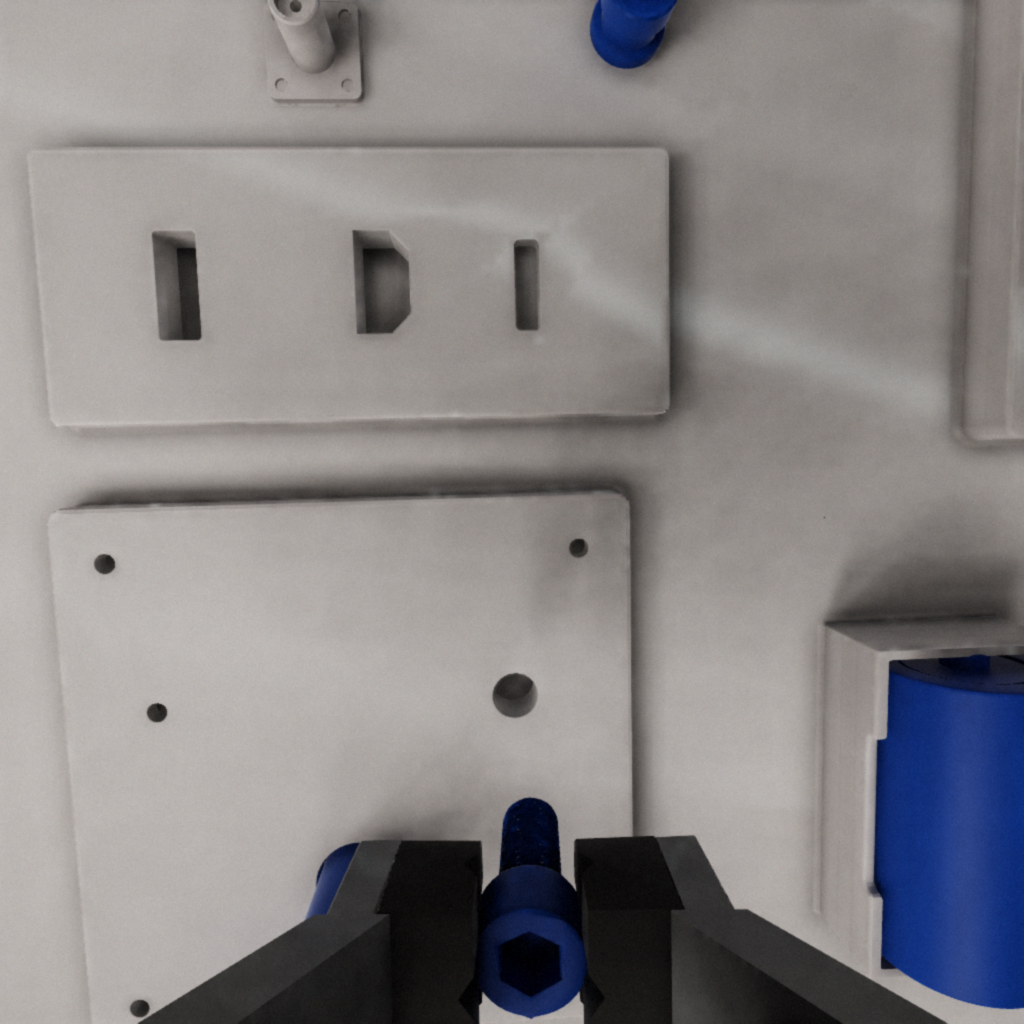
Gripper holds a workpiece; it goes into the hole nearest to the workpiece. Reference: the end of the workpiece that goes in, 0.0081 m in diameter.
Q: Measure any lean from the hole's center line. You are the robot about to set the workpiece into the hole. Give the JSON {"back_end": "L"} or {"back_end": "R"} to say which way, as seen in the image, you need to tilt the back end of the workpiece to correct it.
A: {"back_end": "R"}

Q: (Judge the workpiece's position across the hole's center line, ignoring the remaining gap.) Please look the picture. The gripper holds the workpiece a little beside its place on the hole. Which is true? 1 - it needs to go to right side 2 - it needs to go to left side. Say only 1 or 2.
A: 1

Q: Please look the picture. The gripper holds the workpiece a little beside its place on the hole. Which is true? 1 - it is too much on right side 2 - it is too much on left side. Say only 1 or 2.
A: 2

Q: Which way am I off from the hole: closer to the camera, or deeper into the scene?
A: Deeper into the scene.
